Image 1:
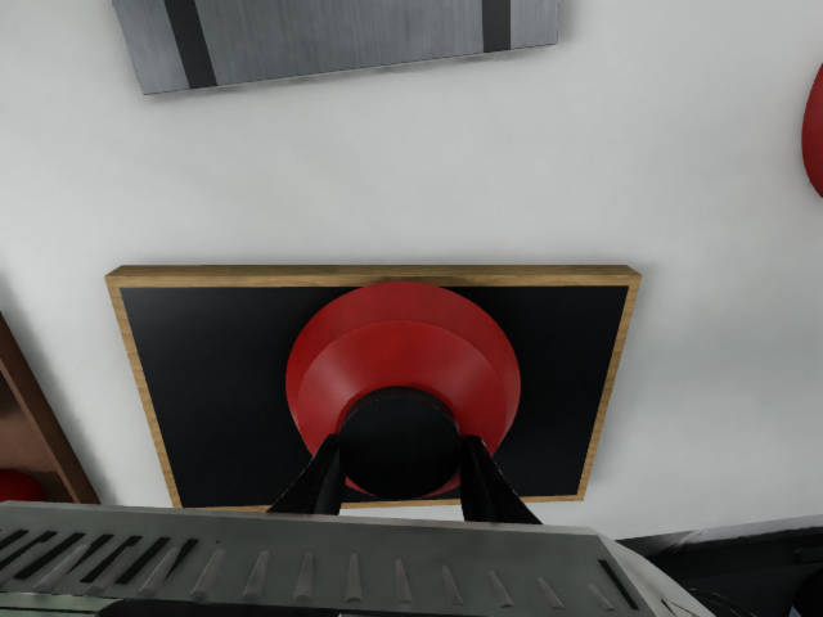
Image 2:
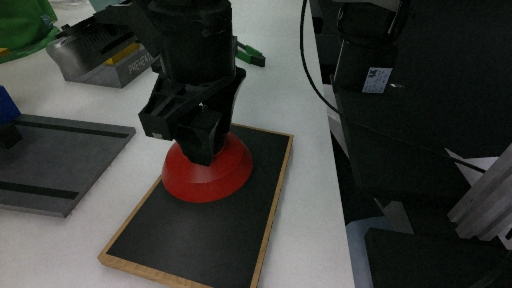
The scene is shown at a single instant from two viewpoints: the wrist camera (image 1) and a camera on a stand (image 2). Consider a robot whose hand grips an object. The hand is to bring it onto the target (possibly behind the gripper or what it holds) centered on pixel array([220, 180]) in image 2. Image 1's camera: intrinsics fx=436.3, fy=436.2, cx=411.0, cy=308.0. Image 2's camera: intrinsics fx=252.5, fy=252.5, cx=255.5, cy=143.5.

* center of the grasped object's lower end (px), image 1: (402, 393)
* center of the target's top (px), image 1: (384, 407)
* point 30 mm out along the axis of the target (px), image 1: (384, 451)
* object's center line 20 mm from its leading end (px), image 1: (401, 419)
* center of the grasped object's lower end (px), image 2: (207, 164)
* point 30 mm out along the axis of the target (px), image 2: (219, 162)
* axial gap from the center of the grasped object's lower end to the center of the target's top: 13 mm
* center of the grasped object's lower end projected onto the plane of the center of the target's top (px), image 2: (208, 172)
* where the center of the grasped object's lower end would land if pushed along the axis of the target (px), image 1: (401, 376)
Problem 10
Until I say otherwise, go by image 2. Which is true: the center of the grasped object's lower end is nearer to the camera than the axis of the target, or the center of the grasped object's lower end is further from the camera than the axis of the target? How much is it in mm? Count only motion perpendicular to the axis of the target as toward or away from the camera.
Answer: 15 mm further
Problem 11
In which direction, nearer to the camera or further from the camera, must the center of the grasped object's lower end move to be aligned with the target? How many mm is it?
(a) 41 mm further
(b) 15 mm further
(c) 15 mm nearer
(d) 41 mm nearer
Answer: c
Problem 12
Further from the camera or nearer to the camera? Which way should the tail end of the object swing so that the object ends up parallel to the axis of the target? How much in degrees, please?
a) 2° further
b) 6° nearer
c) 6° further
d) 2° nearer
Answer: a
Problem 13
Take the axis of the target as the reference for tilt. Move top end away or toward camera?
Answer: away
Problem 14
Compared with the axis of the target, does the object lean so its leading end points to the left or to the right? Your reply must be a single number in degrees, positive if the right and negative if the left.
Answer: 6
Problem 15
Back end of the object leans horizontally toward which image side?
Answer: Left
